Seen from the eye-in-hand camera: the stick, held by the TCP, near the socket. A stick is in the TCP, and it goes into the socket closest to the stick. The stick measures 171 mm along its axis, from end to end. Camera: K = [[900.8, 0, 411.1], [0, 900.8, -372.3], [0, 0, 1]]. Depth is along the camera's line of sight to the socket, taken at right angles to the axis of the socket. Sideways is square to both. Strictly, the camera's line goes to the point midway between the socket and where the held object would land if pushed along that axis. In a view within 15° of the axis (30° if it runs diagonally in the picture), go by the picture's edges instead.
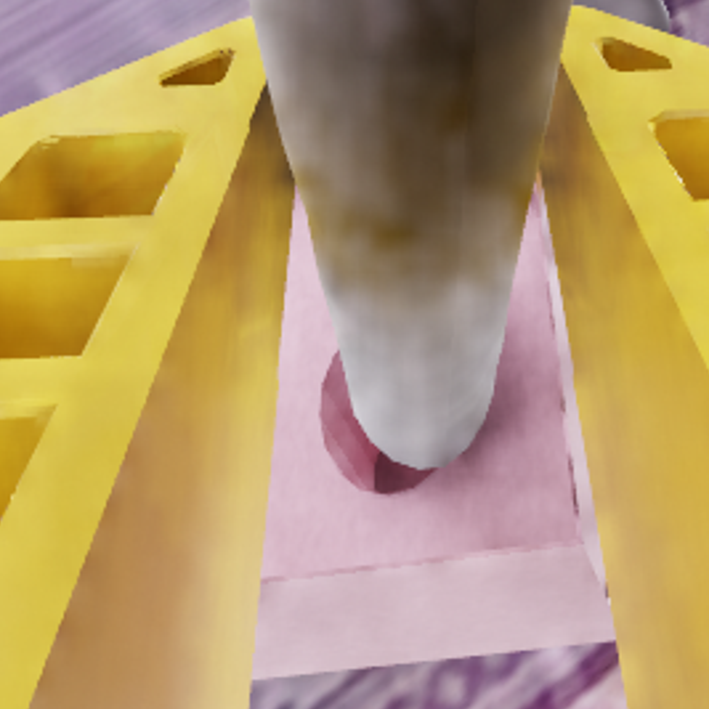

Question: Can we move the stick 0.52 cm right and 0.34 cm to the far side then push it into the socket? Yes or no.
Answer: No. That move goes the wrong way. Swing the stick's tail end 5° left and 19° to the far side, pivoting on its leading end. Shift the stick 0.52 cm left and 0.34 cm to the far side. Then push it straight in.
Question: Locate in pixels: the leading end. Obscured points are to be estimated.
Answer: (421, 371)
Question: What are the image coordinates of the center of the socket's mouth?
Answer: (392, 394)
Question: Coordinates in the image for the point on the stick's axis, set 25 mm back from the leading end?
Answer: (420, 327)
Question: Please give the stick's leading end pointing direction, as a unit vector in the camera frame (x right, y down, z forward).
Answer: [0.01, 0.77, 0.64]
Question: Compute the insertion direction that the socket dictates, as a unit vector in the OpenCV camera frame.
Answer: [0.26, 0.86, 0.44]
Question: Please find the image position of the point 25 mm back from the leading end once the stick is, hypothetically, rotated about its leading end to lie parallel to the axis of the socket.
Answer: (374, 282)
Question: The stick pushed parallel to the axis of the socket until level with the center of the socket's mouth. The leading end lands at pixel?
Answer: (430, 390)
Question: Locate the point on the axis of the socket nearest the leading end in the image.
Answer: (381, 376)
